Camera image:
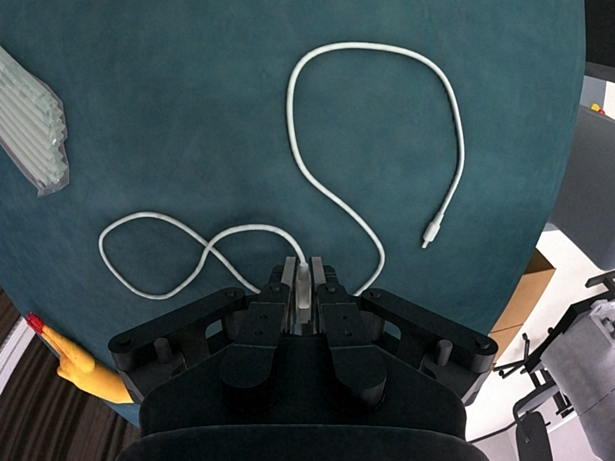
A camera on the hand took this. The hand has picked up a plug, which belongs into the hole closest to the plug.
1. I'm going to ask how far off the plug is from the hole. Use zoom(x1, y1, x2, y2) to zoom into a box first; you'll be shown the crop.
zoom(240, 230, 370, 360)
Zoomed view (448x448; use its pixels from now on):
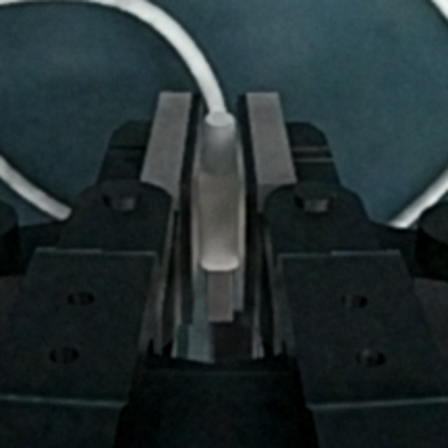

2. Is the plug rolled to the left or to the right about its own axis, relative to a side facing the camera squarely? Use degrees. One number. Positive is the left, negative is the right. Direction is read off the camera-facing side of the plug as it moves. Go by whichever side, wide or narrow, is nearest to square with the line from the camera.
-2

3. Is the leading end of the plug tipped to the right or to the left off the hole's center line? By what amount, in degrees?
left, 1 deg

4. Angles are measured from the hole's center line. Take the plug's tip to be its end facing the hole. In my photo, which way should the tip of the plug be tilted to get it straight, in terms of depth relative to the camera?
Away from the camera

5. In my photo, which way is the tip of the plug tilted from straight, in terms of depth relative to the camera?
Toward the camera
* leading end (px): (218, 296)
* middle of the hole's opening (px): (233, 346)
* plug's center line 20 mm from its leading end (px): (219, 206)
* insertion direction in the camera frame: [0.00, 0.84, 0.54]
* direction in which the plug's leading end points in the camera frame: [-0.01, 0.89, 0.46]

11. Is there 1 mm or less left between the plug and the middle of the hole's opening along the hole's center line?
no
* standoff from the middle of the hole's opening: 14 mm
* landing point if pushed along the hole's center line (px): (219, 345)
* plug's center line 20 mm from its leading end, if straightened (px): (217, 214)
